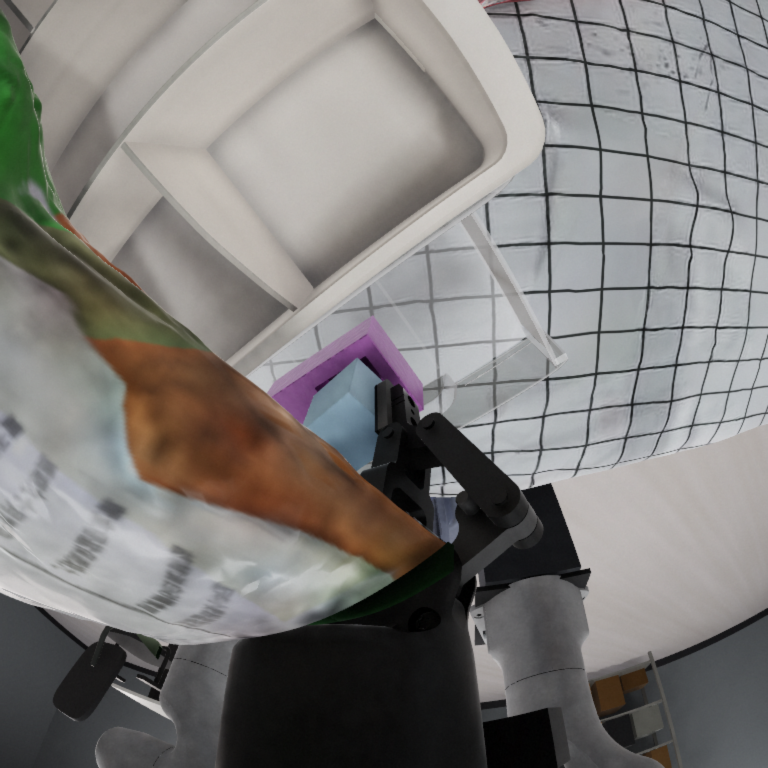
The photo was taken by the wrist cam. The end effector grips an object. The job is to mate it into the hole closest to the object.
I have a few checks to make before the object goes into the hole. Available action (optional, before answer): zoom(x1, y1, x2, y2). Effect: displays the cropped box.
zoom(270, 310, 440, 480)
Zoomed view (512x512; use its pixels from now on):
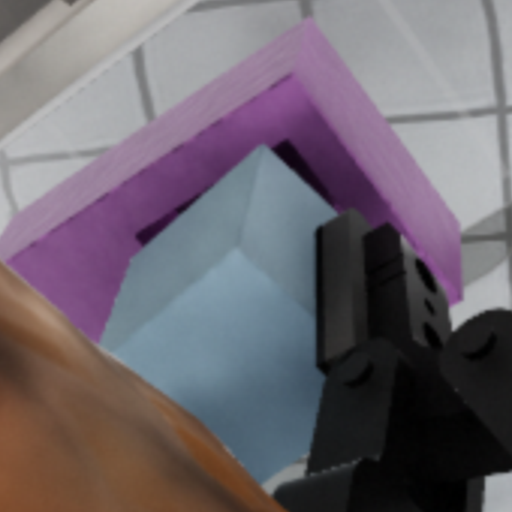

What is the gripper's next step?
Roll the object 9° clockwise, as seen from its back end. Shift the object 4.1 mm to the far side. Then guide it straight in.

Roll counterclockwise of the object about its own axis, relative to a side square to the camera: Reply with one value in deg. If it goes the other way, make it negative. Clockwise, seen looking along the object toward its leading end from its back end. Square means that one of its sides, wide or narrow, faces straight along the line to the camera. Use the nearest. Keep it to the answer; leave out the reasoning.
-35

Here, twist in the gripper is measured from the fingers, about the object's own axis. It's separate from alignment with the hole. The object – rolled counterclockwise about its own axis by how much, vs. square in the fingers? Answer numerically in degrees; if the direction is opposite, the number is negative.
+9
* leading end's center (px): [264, 264]
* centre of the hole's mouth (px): [266, 260]
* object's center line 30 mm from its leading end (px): [244, 363]
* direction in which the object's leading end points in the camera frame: [0.05, -0.50, 0.87]
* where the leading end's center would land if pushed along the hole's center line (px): [269, 242]
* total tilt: 2°
